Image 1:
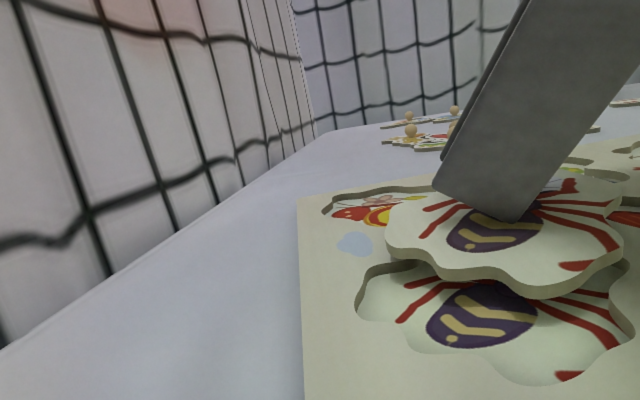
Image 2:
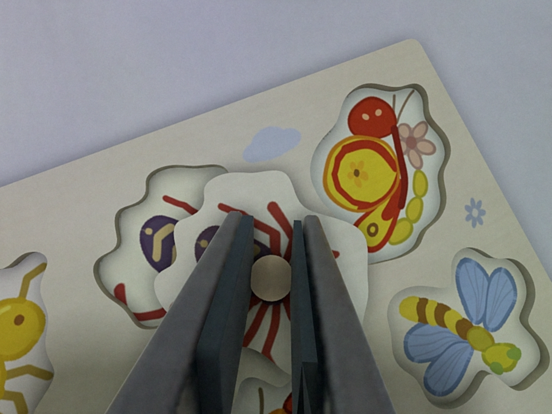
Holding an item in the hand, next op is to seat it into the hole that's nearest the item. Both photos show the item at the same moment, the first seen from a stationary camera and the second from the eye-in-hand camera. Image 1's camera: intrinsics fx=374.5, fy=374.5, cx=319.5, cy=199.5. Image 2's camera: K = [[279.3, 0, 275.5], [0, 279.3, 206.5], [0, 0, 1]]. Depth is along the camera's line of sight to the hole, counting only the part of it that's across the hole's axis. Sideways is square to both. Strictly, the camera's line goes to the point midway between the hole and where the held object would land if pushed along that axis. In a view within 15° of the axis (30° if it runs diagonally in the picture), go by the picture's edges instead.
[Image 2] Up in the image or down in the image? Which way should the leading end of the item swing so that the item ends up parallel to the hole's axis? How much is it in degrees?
0°
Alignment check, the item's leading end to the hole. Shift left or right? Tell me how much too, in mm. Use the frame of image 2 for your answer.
left, 20.0 mm
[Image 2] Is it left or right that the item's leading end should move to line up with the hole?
left
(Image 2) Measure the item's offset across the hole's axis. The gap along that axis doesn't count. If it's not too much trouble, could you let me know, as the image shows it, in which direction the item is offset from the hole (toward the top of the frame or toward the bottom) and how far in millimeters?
Toward the bottom of the frame, 4.6 mm
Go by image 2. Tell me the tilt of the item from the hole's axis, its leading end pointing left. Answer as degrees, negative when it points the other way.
-8
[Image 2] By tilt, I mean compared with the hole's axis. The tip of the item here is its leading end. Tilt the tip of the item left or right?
Left
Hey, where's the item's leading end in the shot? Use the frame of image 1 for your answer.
(502, 221)
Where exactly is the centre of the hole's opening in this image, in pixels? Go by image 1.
(489, 280)
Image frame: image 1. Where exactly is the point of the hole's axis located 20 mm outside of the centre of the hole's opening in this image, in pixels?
(485, 201)
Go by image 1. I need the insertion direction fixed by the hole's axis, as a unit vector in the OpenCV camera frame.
[0.17, 0.95, 0.26]
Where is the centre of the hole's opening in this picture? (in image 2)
(202, 255)
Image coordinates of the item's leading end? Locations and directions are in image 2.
(263, 270)
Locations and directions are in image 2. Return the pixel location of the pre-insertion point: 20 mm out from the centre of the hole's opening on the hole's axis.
(193, 258)
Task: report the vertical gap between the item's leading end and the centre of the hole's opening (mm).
7.6 mm
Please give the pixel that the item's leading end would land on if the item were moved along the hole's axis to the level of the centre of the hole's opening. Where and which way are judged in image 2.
(261, 268)
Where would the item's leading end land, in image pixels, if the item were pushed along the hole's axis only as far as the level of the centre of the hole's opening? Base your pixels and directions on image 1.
(503, 246)
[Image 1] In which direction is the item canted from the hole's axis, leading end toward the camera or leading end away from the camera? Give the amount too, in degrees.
away, 8°
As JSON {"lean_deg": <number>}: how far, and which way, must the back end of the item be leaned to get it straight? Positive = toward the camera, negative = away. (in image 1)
{"lean_deg": -8}
